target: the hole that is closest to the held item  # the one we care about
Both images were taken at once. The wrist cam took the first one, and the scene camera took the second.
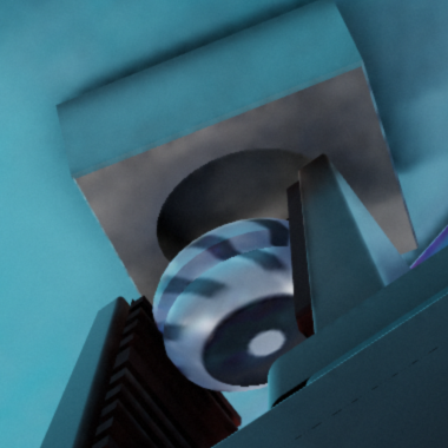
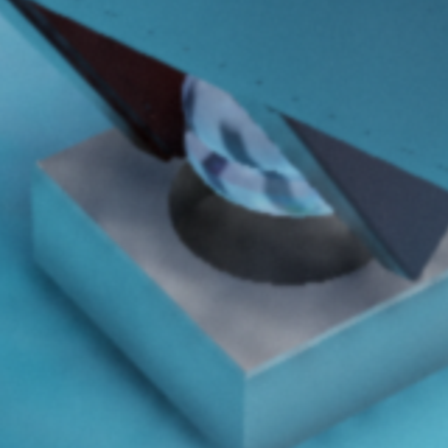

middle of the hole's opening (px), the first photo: (246, 218)
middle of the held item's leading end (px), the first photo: (234, 271)
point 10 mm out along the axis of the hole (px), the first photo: (266, 274)
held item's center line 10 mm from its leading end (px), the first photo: (261, 331)
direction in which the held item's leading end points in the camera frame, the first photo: [-0.28, -0.67, 0.69]
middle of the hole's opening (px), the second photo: (284, 204)
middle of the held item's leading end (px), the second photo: (300, 163)
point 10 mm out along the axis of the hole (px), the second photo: (287, 128)
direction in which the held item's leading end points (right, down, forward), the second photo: [0.01, 0.77, 0.64]
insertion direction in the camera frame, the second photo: [-0.02, 0.71, 0.70]
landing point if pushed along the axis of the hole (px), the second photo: (297, 226)
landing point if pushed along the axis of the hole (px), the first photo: (219, 223)

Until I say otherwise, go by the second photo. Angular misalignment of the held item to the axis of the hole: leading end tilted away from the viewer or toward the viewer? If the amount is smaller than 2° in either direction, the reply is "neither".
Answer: toward

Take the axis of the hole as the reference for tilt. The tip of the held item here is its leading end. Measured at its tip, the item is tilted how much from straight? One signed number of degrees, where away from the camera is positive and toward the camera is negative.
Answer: -4°

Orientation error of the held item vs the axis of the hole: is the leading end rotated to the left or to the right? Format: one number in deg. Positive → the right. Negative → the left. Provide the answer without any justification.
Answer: 2

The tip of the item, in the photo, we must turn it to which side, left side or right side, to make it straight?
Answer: left

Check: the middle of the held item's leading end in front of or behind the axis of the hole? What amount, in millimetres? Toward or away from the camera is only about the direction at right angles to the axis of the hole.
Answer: in front, 3.2 mm

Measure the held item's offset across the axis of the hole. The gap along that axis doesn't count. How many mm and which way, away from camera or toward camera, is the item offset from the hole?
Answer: 3.2 mm toward the camera.

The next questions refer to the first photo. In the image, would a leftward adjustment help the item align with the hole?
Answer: No

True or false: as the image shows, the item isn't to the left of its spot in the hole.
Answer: False
